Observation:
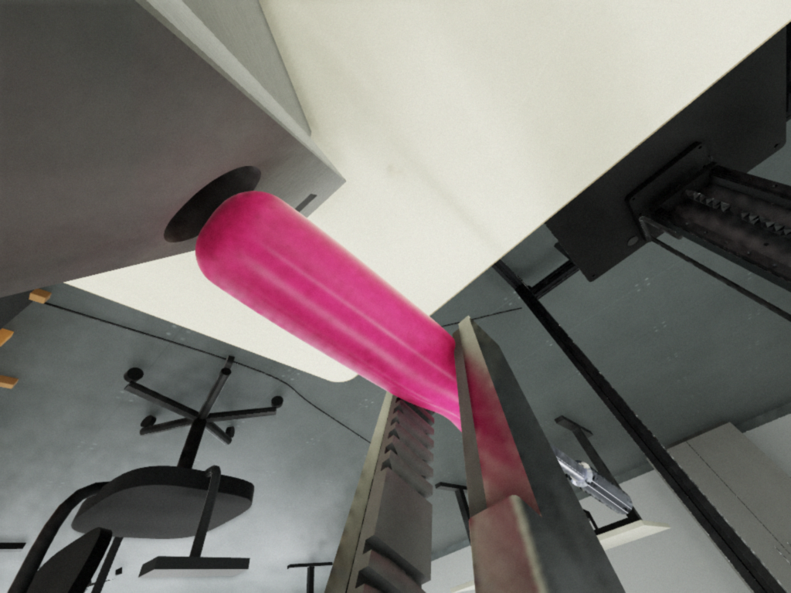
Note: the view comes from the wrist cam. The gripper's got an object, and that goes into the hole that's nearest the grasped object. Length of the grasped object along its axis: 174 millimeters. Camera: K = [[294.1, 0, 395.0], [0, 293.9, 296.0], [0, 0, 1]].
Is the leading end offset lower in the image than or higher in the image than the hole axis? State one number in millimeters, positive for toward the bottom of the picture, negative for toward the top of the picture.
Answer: +1.9

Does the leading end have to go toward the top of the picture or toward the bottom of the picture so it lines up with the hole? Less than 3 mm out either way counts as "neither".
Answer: neither

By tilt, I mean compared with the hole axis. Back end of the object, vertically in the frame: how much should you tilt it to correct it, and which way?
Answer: 10.7°, down

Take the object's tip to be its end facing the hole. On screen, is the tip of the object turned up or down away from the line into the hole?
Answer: down

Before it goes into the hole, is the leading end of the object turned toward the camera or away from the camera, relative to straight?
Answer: toward

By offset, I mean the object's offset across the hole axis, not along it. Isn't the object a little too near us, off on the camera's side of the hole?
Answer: Yes

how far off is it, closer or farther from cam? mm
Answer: closer, 3.1 mm
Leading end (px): [212, 215]
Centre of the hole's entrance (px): [216, 205]
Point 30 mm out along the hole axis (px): [322, 310]
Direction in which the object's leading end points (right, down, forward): [-0.73, -0.57, -0.37]
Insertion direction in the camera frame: [-0.64, -0.72, -0.26]
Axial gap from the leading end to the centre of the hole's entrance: 1.9 mm
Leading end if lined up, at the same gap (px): [223, 212]
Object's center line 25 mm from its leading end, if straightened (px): [306, 308]
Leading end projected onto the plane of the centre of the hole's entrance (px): [204, 207]
